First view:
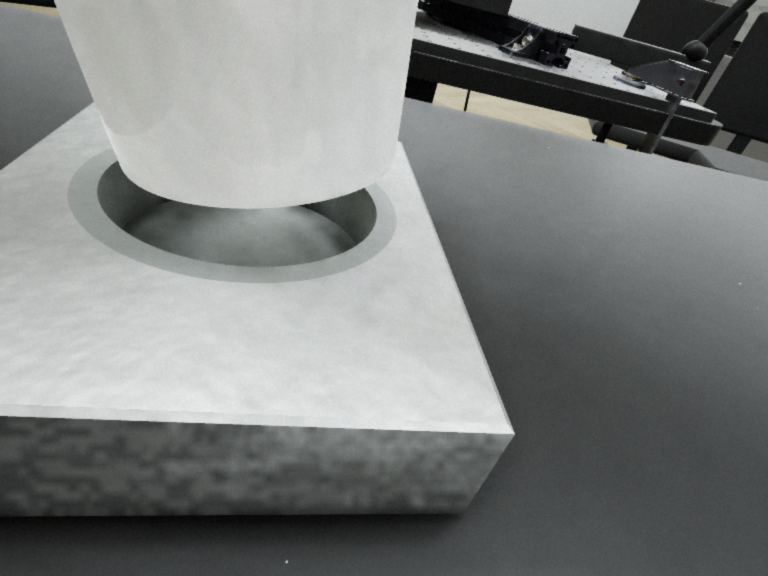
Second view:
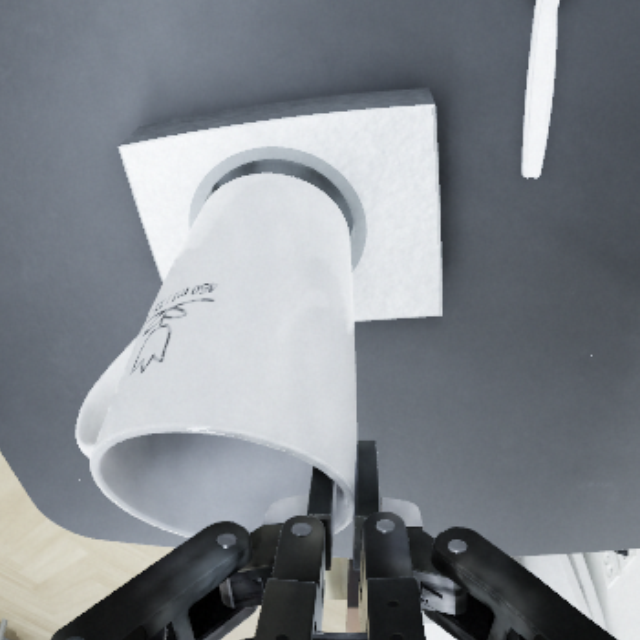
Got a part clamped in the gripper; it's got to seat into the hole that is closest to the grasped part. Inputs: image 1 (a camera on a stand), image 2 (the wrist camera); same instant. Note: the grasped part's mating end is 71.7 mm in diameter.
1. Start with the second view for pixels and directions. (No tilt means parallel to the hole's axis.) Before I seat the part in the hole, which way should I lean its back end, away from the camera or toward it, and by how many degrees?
Toward the camera, by 9.3 degrees.

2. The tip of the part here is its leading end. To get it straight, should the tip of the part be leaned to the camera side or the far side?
Lean it 9.3° to the far side.

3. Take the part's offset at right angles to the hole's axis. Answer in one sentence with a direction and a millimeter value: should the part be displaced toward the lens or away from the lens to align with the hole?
It should be displaced 3.9 mm away from the lens.

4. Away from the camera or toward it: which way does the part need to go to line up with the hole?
away

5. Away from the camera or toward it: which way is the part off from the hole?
toward
